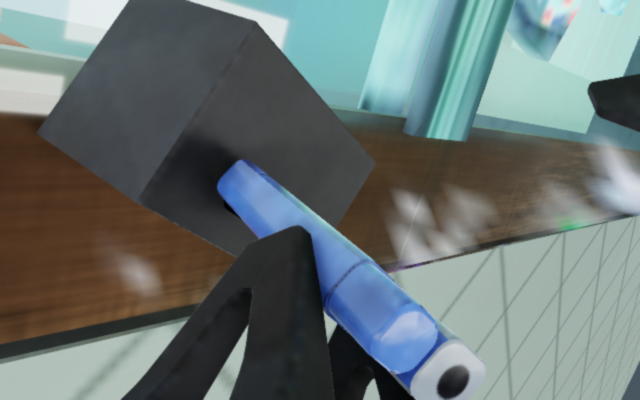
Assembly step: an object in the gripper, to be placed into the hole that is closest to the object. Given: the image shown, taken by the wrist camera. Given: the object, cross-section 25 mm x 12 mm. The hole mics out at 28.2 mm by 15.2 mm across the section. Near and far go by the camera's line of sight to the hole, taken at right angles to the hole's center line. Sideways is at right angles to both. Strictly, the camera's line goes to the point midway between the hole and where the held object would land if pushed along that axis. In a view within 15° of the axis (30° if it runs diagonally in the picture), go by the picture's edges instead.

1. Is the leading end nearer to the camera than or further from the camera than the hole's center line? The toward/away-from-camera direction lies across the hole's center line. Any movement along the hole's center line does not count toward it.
nearer

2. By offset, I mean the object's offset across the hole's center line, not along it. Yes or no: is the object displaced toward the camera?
Yes

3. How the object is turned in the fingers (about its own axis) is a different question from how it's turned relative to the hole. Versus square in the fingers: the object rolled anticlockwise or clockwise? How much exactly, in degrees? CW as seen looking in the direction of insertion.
2° clockwise

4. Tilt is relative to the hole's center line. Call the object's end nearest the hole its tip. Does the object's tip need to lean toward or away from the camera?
It needs to lean toward the camera.

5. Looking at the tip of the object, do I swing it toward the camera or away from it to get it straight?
Toward

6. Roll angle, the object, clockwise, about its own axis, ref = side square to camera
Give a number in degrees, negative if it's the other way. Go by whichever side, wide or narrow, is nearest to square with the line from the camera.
-1

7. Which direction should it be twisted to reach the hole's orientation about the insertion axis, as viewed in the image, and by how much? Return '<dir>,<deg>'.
counterclockwise,6

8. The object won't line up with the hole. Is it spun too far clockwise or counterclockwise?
It's spun 6° too far clockwise.

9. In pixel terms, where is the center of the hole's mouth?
(259, 201)

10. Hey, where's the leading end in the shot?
(258, 199)

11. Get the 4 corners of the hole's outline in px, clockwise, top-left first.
(247, 159), (295, 198), (270, 238), (218, 204)

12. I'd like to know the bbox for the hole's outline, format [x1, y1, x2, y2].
[218, 159, 295, 238]

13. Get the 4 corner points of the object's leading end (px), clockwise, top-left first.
(242, 153), (302, 210), (273, 242), (210, 187)

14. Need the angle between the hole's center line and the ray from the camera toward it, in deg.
49

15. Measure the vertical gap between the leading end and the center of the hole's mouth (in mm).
11.7

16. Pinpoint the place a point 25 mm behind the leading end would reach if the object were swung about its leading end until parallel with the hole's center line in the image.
(326, 237)

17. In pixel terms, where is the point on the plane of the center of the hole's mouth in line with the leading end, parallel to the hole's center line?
(231, 183)
